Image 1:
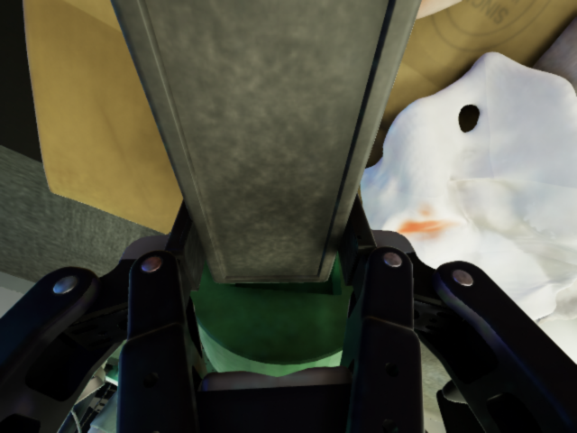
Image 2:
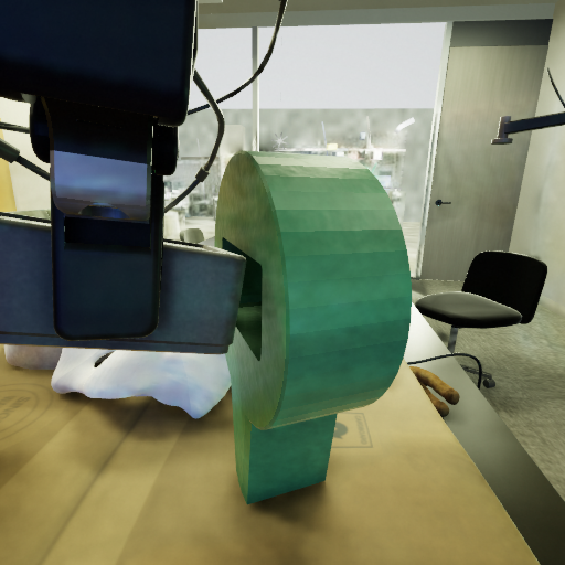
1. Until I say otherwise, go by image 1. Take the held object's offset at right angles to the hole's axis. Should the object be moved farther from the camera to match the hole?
Yes
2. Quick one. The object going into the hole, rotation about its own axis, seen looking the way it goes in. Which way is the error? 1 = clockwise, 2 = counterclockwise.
2
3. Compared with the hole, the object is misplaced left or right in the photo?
Left
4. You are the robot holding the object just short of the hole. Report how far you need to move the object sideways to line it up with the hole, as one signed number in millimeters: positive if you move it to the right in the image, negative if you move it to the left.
+6.8 mm
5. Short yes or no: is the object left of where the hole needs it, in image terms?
Yes
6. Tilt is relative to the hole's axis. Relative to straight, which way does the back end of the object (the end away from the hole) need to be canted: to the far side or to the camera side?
Far side
